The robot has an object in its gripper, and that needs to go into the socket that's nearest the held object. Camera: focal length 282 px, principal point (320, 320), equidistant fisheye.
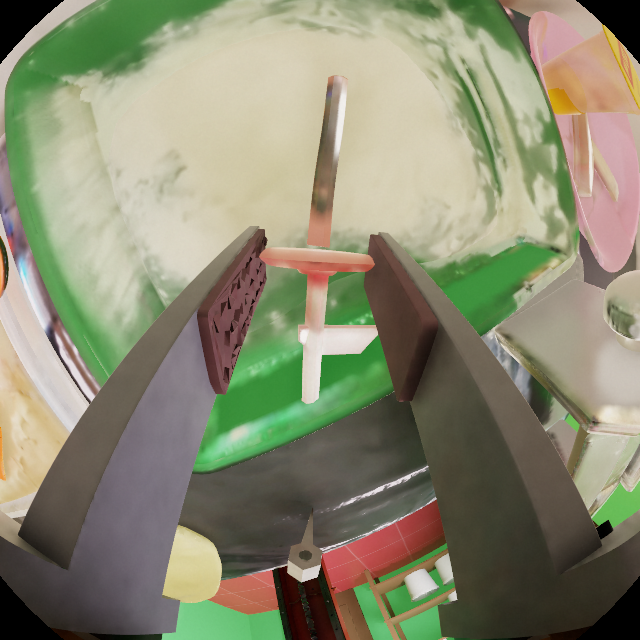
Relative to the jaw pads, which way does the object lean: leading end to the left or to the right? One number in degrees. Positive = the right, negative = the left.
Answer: -1

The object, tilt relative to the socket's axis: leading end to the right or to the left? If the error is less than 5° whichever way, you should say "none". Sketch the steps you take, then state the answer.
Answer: Leading end at (310, 400)
50 mm back along its center line: (319, 268)
If it were straight, that would be at (322, 268)
The difference has a component of 2.5 px to the left
At about 3.03 px/mm, that's 2.5 / 3.03 = 0.8 mm
Its rear end leans asin(0.8 / 50) = 1° that way, so its leading end points to the right
=> none

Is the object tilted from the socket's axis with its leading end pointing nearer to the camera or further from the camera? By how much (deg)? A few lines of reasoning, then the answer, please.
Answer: If it were straight, the object would be seen about 58° from end-on
It's seen about 57° from end-on
Its rear end leans 58 - 57 = 1° nearer to the camera, so its leading end points further from the camera
=> 1° further

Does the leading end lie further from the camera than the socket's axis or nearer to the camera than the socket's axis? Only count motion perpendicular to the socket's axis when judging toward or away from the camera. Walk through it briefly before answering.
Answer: Leading end at (310, 400), socket at (305, 555)
Gap along the axis ≈ 117.6 mm
Pushed straight in, it lands at (296, 548)
Its miss has a component of 5.9 px further from the camera
Scale that way ≈ 1.27 px/mm
Offset = 5.9 / 1.27 = 4.6 mm
=> Further
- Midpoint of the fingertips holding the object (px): (317, 257)
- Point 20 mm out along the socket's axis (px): (307, 541)
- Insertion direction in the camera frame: [-0.09, 0.96, 0.26]
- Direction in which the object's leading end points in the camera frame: [-0.08, 0.96, 0.28]
